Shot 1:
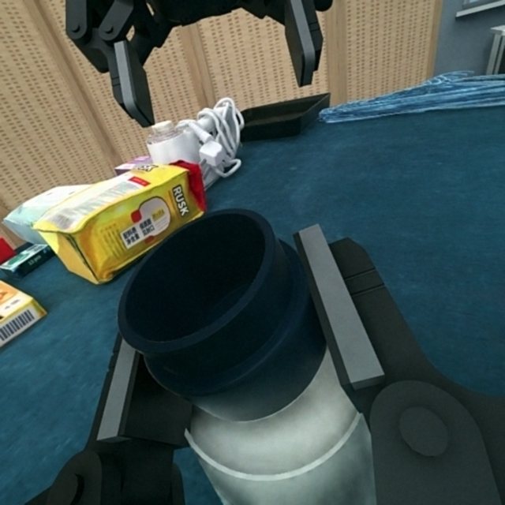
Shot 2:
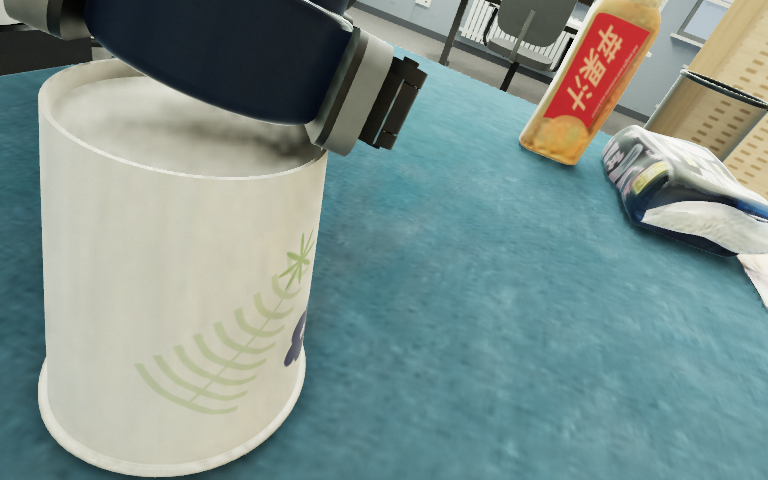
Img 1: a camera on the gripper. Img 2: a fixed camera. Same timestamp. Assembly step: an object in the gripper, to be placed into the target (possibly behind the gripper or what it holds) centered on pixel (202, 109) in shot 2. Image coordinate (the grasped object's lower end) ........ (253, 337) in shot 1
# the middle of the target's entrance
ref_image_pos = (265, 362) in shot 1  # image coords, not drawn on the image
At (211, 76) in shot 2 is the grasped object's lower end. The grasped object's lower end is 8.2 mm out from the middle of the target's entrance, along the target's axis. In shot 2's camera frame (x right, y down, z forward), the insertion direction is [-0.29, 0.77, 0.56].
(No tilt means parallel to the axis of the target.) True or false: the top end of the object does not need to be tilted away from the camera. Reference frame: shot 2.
True
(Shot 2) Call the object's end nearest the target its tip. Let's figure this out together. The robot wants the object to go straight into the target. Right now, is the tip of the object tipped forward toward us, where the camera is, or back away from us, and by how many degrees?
Forward toward us, 6 degrees.
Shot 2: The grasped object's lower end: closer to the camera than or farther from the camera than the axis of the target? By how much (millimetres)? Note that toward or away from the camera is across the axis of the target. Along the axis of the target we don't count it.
2.8 mm closer
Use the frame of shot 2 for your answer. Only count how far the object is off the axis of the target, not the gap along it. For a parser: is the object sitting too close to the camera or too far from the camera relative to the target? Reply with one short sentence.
It is too close to the camera.
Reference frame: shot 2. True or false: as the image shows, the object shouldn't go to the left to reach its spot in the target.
False
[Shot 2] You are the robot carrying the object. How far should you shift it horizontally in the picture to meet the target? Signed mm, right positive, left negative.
-1.3 mm
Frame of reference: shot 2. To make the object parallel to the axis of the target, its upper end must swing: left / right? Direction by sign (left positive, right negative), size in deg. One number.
13
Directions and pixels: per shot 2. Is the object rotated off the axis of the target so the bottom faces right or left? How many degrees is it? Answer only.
13° left
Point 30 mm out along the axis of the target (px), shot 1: (240, 284)
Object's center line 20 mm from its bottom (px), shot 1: (218, 296)
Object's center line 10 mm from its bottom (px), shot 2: (228, 24)
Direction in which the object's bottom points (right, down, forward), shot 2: [-0.46, 0.80, 0.38]
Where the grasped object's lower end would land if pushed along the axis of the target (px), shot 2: (209, 116)
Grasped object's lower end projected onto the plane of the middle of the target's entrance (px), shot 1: (259, 354)
